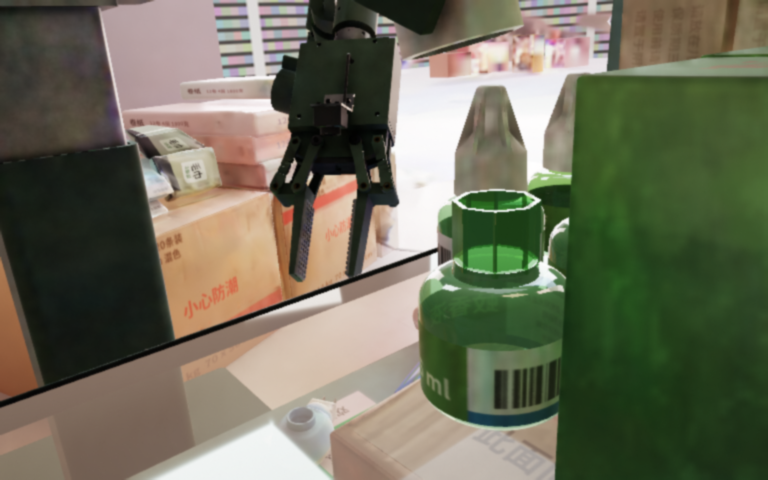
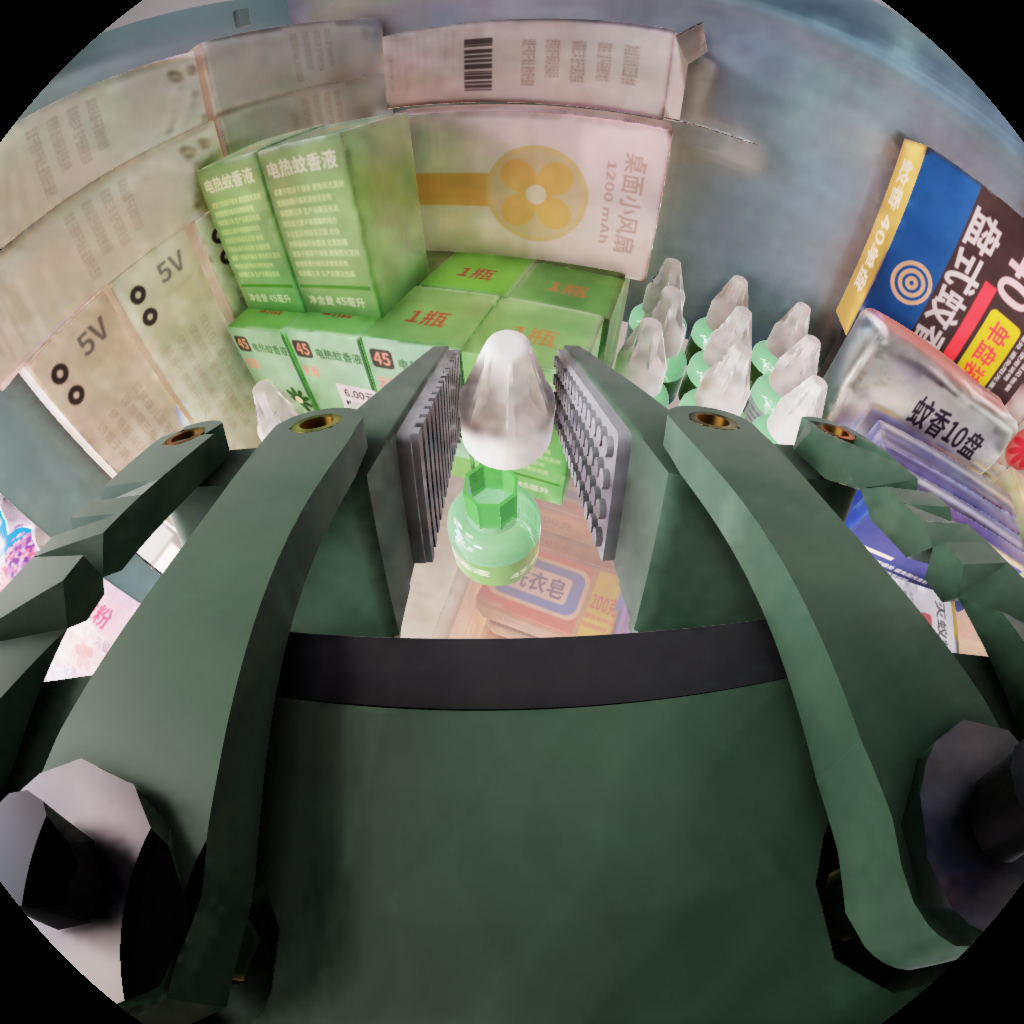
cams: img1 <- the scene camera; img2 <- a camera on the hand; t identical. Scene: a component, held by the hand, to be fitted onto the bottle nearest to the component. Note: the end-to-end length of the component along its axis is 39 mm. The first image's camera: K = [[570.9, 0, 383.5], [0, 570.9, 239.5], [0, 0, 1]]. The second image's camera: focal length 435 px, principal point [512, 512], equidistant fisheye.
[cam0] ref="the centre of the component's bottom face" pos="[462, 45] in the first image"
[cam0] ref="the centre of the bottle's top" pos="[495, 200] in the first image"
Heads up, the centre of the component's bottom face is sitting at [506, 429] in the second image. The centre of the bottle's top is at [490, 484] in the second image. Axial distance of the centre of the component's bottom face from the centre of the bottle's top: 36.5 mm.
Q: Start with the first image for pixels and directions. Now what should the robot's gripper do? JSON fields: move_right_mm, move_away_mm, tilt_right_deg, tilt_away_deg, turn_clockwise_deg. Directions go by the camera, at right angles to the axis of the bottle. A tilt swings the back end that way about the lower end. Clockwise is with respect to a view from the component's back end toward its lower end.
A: {"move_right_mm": 7.8, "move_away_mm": 4.2, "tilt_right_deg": 12, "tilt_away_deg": -3, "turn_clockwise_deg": 0}
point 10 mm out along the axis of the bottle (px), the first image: [496, 159]
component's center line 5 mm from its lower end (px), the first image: [456, 21]
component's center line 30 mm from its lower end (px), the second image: [507, 368]
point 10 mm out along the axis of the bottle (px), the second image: [489, 468]
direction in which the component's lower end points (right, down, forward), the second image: [-0.02, 0.32, 0.95]
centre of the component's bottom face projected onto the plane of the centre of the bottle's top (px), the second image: [508, 496]
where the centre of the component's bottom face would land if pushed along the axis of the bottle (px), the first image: [463, 205]
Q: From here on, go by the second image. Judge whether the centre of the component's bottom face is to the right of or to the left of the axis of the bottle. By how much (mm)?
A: right, 6 mm
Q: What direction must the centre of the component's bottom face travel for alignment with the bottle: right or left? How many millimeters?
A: left, 6 mm
